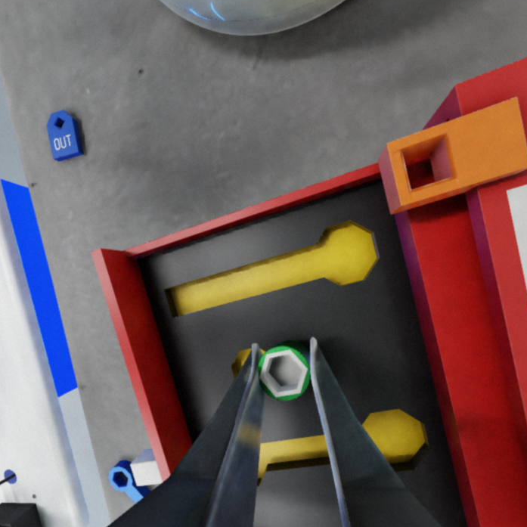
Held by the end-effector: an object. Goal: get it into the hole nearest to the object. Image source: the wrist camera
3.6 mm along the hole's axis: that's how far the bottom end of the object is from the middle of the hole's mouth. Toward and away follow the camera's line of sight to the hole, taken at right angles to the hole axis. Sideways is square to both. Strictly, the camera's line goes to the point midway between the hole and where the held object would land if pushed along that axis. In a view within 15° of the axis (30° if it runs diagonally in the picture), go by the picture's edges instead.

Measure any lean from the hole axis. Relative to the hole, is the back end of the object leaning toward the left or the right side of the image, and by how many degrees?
Toward the left side, 5 degrees
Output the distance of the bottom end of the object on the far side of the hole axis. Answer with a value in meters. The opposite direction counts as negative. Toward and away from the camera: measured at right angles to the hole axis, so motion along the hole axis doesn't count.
-0.0140
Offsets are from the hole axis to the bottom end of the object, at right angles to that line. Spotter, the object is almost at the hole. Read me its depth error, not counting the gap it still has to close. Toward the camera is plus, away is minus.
+14.0 mm
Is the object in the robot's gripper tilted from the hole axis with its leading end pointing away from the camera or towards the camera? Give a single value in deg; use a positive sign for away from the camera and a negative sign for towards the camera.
7
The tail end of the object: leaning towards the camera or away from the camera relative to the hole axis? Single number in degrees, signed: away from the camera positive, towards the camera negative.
-7
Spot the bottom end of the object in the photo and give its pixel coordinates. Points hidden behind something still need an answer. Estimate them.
(290, 362)
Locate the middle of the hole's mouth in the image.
(254, 370)
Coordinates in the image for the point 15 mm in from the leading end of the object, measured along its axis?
(286, 368)
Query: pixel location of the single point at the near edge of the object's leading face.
(299, 342)
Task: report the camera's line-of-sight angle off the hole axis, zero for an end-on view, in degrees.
25
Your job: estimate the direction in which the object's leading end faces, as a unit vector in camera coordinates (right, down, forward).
[0.22, 0.04, 0.98]
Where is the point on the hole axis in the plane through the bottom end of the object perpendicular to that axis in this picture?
(253, 373)
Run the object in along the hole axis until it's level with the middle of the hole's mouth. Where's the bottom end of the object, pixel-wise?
(290, 360)
